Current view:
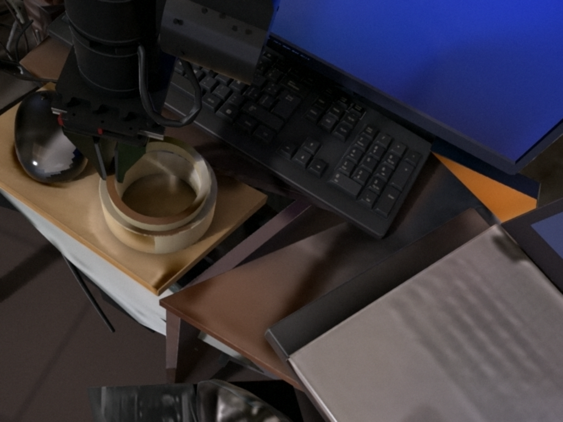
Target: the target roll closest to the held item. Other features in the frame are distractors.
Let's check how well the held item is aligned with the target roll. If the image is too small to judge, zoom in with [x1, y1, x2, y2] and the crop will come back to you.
[90, 110, 290, 310]
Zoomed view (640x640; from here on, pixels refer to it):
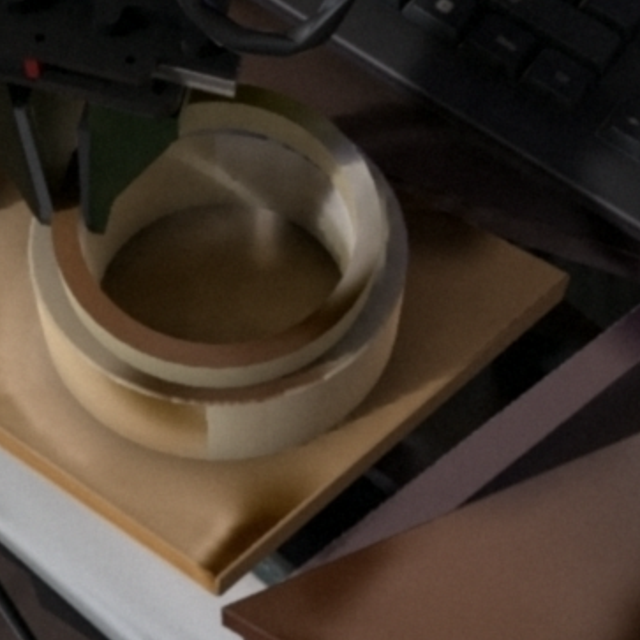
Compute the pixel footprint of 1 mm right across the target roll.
3.5
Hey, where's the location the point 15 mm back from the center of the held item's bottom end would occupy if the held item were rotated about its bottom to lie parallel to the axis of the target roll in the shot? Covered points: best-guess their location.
(220, 213)
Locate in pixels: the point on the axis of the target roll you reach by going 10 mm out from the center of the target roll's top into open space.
(223, 222)
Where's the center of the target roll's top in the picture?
(223, 240)
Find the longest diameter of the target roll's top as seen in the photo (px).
381 px
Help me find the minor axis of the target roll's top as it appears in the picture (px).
310 px
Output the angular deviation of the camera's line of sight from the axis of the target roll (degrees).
32.4°
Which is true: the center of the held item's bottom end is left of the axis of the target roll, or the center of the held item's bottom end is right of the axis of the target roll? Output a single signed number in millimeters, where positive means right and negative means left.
-1
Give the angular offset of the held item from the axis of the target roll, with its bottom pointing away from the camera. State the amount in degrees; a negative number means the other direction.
7.1
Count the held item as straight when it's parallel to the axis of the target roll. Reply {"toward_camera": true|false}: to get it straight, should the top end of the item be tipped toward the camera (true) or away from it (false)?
{"toward_camera": false}
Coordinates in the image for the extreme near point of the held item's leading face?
(225, 387)
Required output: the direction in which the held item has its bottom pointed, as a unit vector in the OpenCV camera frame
[-0.21, 0.38, 0.90]
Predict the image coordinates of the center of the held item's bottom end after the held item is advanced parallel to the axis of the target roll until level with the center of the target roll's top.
(221, 256)
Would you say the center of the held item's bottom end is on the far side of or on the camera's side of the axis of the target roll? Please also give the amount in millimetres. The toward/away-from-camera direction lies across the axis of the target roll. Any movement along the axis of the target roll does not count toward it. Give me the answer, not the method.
Camera's side, 6 mm
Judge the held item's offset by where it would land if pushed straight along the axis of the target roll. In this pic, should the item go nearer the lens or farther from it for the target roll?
Farther
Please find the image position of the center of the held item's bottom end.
(221, 242)
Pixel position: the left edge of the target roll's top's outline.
(26, 242)
